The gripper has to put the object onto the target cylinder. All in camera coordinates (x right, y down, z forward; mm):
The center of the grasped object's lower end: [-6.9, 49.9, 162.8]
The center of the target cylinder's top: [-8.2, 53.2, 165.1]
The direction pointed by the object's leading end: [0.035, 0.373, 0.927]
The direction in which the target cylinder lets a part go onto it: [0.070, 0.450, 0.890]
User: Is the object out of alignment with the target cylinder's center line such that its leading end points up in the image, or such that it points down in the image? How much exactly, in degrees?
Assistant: Up, 5 degrees

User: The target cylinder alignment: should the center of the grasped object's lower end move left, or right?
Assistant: Left

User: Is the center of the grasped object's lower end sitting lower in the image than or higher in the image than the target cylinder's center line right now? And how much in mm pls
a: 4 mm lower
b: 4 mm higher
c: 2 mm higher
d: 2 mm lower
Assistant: c

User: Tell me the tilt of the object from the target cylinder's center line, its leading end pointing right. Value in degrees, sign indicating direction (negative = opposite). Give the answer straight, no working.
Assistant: -2
